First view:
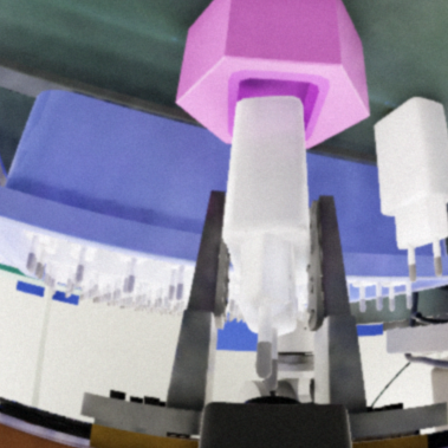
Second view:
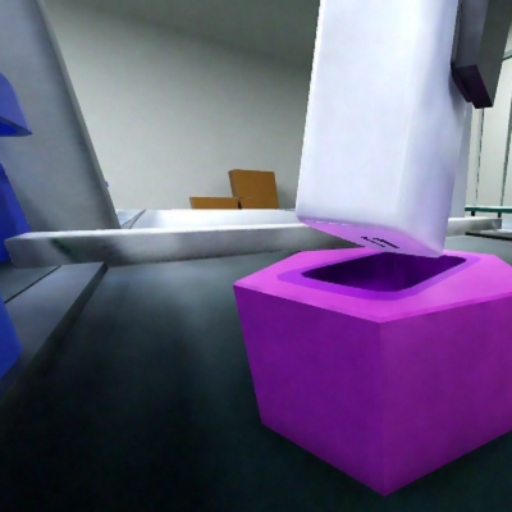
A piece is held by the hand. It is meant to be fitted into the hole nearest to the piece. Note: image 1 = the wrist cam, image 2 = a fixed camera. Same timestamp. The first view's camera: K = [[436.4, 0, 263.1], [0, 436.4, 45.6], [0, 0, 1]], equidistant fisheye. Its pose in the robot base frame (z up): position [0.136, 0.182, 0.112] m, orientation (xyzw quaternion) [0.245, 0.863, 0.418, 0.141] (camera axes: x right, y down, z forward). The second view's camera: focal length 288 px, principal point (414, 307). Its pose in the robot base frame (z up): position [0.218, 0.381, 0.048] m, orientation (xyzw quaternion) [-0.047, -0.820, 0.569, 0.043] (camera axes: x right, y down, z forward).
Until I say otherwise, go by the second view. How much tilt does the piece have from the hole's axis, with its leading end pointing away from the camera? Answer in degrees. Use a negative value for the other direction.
-15

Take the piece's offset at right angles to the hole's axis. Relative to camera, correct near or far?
Far

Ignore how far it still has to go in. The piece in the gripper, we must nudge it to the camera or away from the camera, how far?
Away from the camera, 4.8 mm.

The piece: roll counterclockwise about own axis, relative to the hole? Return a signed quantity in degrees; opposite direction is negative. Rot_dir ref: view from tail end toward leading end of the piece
11

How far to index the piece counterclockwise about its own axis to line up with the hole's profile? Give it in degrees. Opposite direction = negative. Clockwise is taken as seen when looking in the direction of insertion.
-11

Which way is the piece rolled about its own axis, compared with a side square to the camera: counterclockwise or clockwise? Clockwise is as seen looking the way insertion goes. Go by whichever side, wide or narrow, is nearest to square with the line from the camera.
Clockwise

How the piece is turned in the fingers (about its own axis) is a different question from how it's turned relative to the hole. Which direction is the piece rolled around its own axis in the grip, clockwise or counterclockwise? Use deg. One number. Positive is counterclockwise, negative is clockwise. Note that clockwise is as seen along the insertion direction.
8

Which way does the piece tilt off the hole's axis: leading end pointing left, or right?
Left

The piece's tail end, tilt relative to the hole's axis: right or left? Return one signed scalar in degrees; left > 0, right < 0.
-9
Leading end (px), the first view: (272, 133)
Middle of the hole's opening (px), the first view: (274, 111)
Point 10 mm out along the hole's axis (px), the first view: (273, 135)
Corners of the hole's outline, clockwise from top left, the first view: (237, 76), (322, 82), (303, 138), (235, 134)
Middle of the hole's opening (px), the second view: (394, 265)
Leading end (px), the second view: (382, 243)
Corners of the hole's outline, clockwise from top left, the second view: (289, 274), (395, 249), (472, 258), (393, 295)
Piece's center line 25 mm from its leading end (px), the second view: (397, 138)
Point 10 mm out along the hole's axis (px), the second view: (394, 226)
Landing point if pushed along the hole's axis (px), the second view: (382, 269)
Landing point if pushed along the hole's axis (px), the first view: (273, 118)
